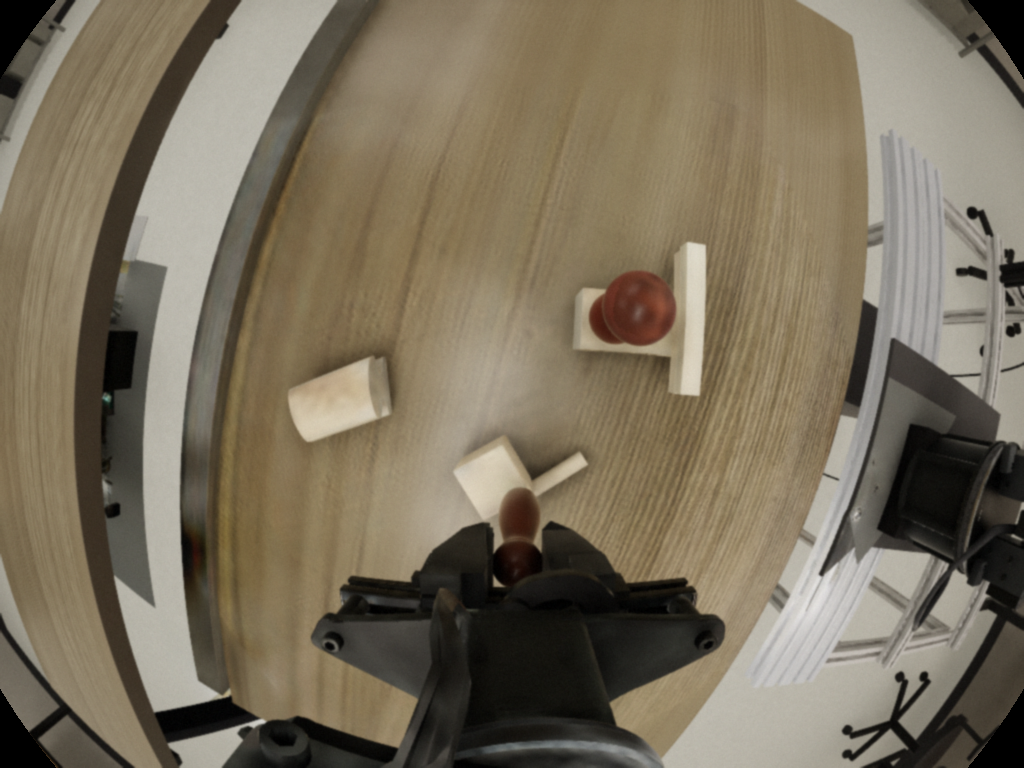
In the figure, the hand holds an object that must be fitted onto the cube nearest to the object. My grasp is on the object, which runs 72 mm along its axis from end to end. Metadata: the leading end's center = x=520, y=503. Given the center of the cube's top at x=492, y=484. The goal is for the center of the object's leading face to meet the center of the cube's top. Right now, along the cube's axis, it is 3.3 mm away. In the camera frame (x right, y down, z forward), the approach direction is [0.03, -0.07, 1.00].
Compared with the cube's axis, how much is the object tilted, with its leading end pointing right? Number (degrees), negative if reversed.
0.3

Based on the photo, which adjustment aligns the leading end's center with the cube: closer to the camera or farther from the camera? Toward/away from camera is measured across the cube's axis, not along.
closer

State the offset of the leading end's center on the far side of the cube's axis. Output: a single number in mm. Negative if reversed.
7
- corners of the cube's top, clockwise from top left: x=452, y=472, x=502, y=444, x=533, y=495, x=483, y=521
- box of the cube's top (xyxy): [452, 444, 533, 521]
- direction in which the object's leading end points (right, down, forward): [0.03, -0.06, 1.00]
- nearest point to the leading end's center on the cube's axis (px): x=492, y=486
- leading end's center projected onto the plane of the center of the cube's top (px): x=520, y=500
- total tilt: 0.6°
